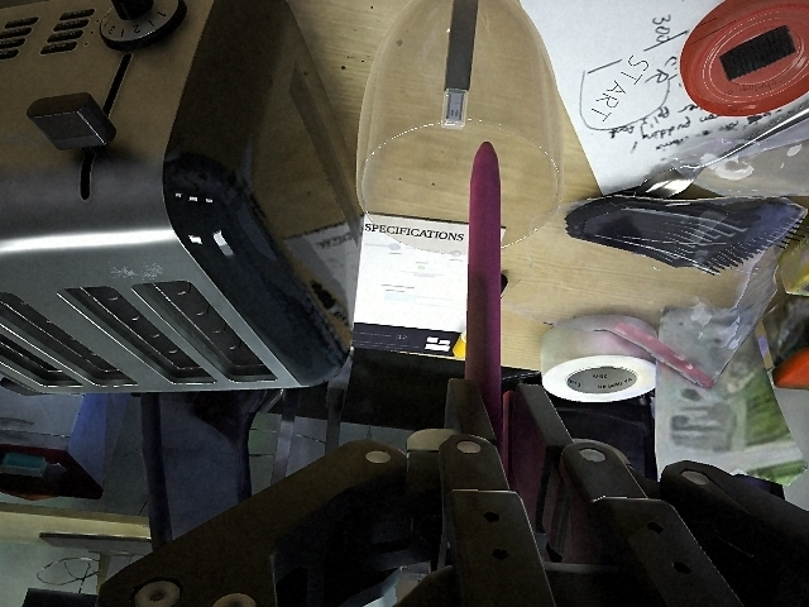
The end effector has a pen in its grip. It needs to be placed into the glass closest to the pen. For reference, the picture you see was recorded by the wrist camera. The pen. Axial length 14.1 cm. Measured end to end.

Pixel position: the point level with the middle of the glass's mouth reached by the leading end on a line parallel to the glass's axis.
(486,136)
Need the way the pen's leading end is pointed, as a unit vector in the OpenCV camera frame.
[0.07, -0.90, 0.42]
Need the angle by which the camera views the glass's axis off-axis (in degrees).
50
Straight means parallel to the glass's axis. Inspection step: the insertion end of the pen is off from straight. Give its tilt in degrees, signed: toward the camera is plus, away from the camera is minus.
5°
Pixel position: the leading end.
(486,142)
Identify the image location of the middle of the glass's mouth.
(458,196)
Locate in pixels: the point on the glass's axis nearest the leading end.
(458,202)
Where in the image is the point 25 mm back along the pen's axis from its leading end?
(485,204)
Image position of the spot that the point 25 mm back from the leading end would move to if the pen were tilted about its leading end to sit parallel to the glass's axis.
(487,200)
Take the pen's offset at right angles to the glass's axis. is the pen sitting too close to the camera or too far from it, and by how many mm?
too close to the camera, 30.9 mm
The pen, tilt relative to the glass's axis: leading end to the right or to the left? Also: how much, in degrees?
1 deg right
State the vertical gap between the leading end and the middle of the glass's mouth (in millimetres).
2.7
